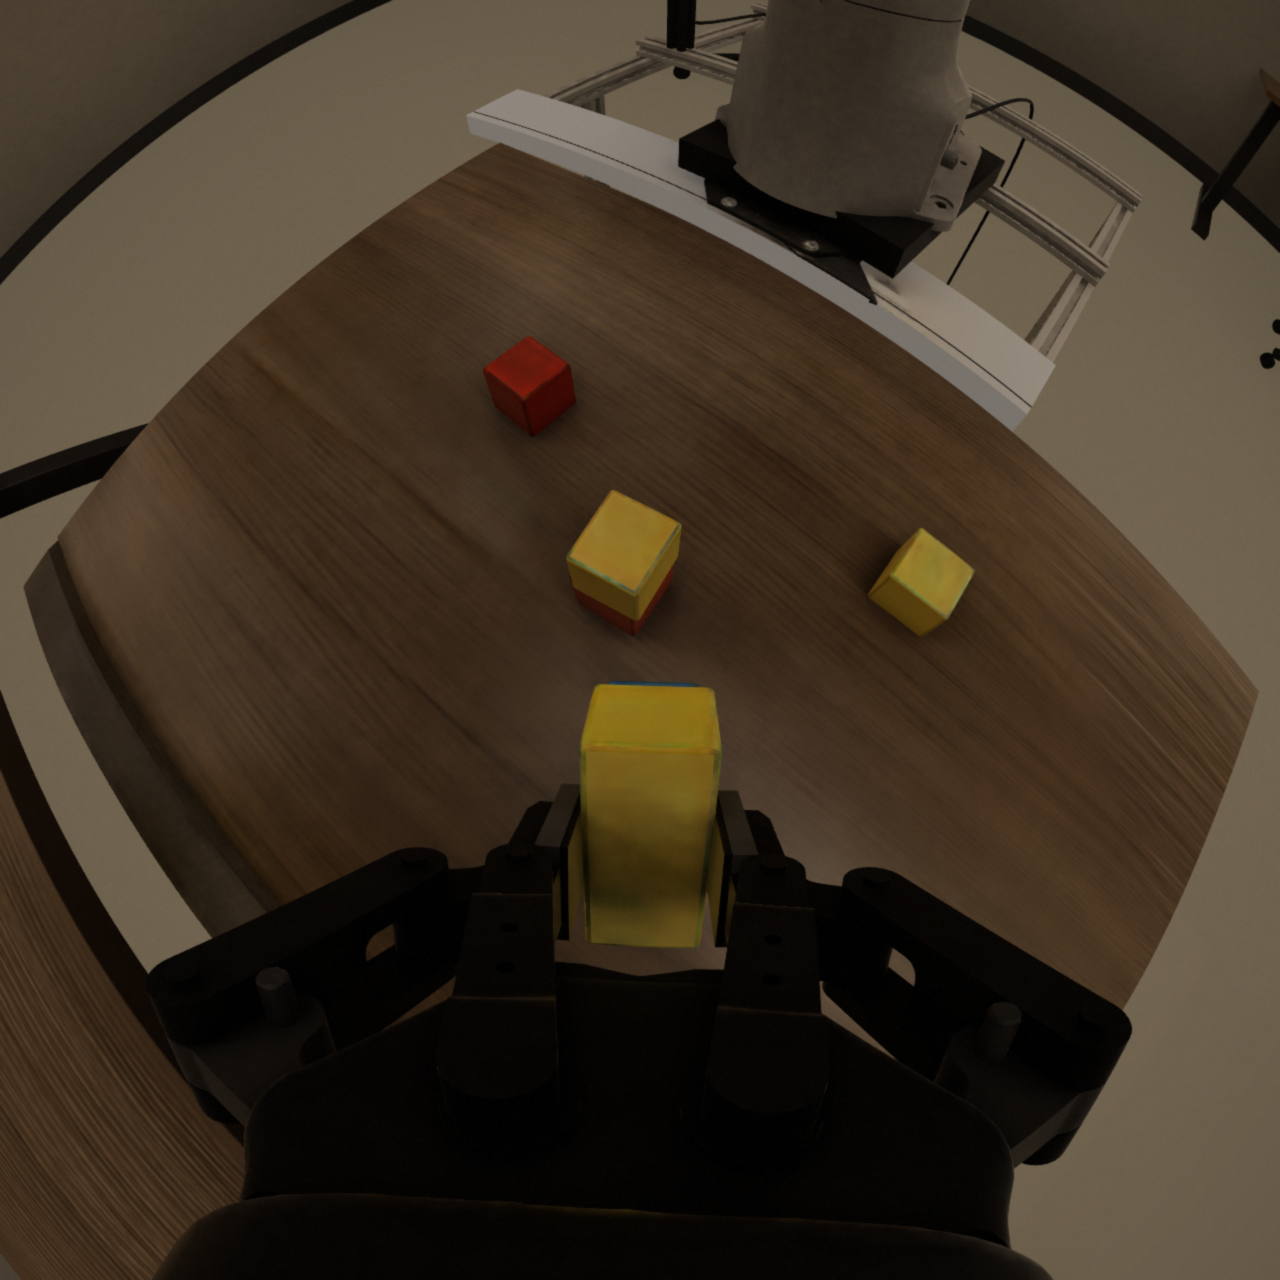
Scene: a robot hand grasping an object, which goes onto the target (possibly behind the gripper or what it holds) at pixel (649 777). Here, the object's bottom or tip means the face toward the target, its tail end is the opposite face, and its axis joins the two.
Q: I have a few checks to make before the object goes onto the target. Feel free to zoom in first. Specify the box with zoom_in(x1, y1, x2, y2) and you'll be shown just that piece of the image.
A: zoom_in(390, 610, 760, 980)
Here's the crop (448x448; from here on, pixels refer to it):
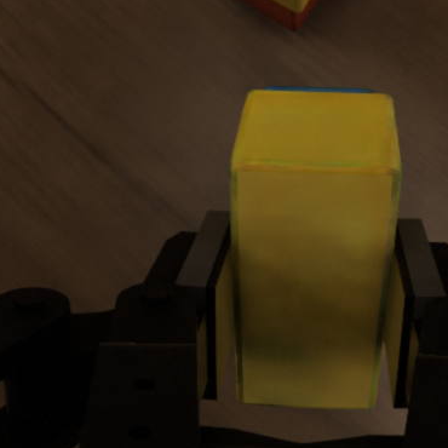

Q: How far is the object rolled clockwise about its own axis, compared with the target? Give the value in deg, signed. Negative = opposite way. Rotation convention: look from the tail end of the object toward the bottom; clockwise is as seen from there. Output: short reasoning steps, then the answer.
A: Across its bottom, its midline runs from (247, 214) to (382, 219)
Matched to the target, that would run from (247, 214) to (382, 218)
So it's rolled about 1° clockwise
Answer: 1

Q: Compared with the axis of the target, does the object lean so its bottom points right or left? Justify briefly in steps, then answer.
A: Bottom at (315, 217)
20 mm back along its center line: (312, 274)
If it were straight, that would be at (315, 214)
The difference has a component of 3.1 px left
At about 5.19 px/mm, that's 3.1 / 5.19 = 0.6 mm
Its tail end leans asin(0.6 / 20) = 2° that way, so its bottom points right
Answer: right

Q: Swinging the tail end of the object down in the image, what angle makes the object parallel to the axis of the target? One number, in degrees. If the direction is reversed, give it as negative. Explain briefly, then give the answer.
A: Bottom at (315, 217)
20 mm back along its center line: (312, 274)
If it were straight, that would be at (315, 214)
The difference has a component of 60.8 px down in the image
At about 5.12 px/mm, that's 60.8 / 5.12 = 11.9 mm
Its tail end leans asin(11.9 / 20) = 37° that way, so its bottom points up in the image
Answer: -37

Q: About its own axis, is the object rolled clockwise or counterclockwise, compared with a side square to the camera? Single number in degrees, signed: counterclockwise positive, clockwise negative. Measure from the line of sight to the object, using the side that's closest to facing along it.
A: 0

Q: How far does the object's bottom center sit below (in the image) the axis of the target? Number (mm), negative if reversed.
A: 4.5
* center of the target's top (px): (314, 202)
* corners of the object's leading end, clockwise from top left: (246, 87), (393, 92), (371, 323), (249, 317)
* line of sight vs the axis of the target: 3°
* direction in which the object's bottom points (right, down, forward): [0.04, -0.36, 0.93]
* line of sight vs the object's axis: 35°

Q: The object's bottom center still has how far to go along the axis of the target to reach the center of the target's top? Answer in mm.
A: Hard to tell when looking along the axis: about 13 to 33 mm. A side view would settle it.
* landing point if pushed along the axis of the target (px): (314, 220)
